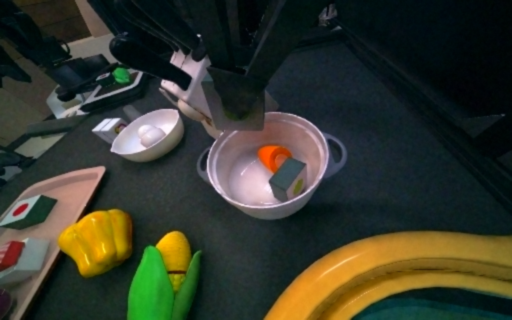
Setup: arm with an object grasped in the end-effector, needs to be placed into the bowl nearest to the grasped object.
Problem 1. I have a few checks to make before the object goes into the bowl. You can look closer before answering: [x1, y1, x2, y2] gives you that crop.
[110, 20, 360, 270]
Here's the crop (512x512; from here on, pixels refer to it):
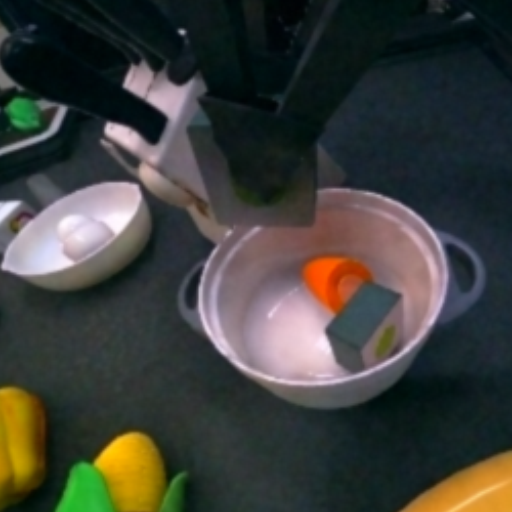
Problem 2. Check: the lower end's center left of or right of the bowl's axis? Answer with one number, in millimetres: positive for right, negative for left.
-12.3
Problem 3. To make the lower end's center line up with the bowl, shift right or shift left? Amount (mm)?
Right, 12.3 mm
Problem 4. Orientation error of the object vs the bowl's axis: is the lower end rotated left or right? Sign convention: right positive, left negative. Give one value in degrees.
-8.0
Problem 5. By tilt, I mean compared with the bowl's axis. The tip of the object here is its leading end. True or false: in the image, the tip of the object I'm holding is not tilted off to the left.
False
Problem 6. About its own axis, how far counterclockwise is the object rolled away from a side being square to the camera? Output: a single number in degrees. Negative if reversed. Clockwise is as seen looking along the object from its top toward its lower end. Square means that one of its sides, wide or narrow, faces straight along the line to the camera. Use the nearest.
-13.6
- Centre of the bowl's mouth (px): (314, 265)
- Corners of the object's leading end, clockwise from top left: (229, 193), (317, 193), (314, 228), (217, 226)
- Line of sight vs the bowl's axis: 41.8 degrees
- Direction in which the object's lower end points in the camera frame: [0.05, 0.61, 0.79]
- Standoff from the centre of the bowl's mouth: 35.4 mm
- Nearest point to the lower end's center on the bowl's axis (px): (301, 205)
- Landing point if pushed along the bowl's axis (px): (288, 267)
